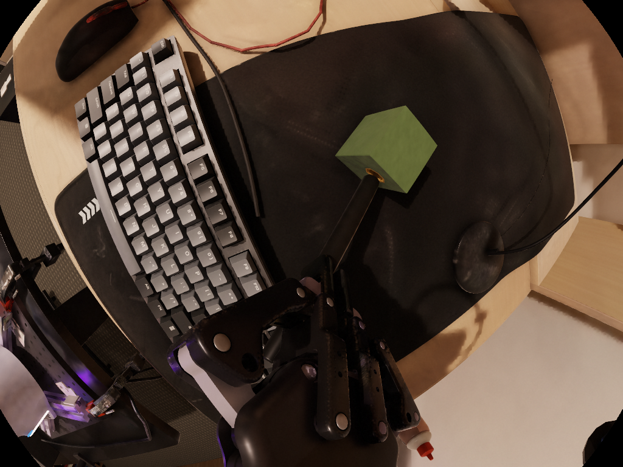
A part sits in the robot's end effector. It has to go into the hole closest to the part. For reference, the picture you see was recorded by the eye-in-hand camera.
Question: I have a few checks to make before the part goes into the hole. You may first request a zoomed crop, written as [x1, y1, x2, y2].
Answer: [310, 140, 410, 240]
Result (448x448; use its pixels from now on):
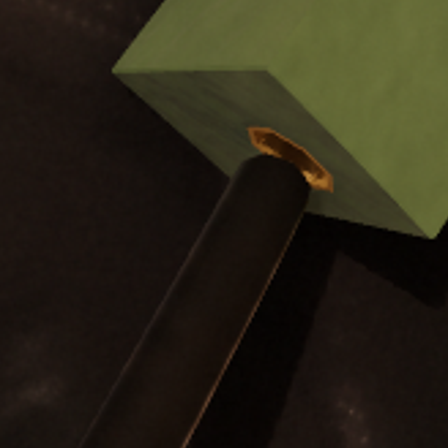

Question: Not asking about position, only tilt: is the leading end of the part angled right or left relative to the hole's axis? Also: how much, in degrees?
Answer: 6 deg left

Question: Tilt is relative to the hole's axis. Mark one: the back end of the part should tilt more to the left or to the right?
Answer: left

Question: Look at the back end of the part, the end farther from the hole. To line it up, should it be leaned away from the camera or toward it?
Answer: Away

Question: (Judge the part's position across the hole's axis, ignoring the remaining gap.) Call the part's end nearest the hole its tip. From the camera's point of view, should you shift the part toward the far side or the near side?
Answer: The near side
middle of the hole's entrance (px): (290, 159)
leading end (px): (277, 178)
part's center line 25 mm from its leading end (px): (227, 273)
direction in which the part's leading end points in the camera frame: [0.48, -0.78, 0.39]
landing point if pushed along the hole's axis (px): (288, 163)
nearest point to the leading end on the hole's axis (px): (279, 174)
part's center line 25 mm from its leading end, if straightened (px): (201, 284)
